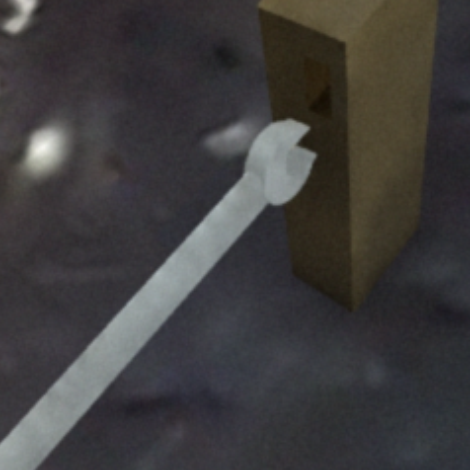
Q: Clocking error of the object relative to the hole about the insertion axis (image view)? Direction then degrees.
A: CCW 8.0 deg
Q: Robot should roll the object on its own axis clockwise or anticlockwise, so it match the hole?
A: clockwise
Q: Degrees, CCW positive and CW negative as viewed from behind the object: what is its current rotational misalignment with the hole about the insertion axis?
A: 8.0°
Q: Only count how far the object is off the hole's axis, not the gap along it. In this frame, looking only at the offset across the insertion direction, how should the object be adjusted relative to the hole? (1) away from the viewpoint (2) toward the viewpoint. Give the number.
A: 2
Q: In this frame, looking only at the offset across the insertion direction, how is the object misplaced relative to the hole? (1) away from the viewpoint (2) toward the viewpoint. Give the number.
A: 1
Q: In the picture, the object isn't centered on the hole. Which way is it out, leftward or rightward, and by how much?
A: Rightward, 3.9 mm
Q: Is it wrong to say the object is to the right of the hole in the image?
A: No
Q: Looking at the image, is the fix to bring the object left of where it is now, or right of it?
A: The fix is to bring it left.
